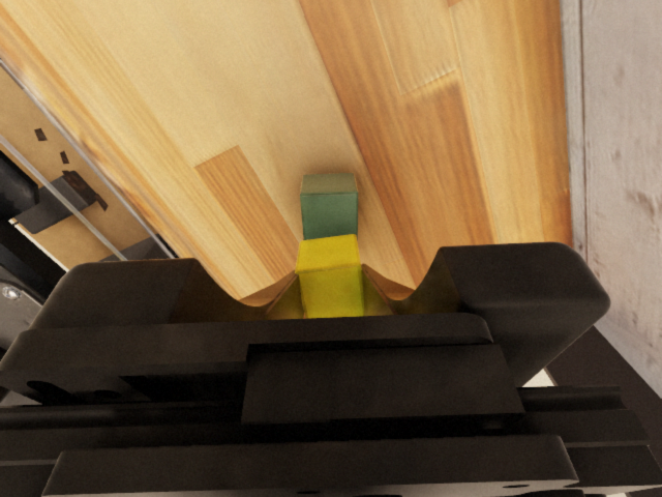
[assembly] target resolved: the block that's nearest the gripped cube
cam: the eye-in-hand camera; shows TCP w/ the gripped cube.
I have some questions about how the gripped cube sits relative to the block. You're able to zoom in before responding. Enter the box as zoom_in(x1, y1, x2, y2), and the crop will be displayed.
zoom_in(260, 150, 430, 320)
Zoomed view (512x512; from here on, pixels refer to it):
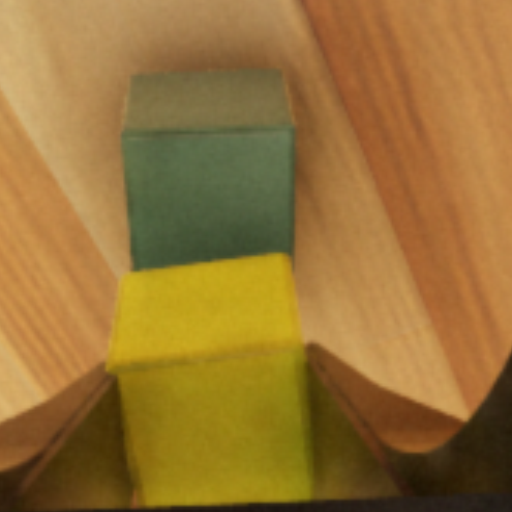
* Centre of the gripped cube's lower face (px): [216, 336]
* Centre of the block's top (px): [213, 282]
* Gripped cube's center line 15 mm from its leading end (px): [216, 385]
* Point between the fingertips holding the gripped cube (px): [212, 366]
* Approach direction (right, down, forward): [-0.02, -0.55, 0.84]
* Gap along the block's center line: 14.8 mm
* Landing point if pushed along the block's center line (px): [214, 289]
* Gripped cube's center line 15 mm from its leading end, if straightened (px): [217, 390]
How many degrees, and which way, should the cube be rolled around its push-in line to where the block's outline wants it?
6° clockwise.
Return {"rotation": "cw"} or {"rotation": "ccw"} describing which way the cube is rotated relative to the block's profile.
{"rotation": "ccw"}
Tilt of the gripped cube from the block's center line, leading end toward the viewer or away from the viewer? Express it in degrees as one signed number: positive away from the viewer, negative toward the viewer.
+4
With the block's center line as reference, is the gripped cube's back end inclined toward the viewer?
Yes
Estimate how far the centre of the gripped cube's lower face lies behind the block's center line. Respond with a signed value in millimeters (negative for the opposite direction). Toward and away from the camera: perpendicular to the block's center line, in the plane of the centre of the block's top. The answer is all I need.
+1.6
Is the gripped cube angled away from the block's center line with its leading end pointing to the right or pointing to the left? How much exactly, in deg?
0°
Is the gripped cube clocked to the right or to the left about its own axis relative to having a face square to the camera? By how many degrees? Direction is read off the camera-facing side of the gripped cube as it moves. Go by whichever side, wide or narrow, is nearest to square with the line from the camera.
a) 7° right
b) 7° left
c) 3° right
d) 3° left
b
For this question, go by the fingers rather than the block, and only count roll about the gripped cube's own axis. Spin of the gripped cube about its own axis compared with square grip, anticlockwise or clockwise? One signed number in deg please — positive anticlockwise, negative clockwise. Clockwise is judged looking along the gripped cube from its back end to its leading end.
+5
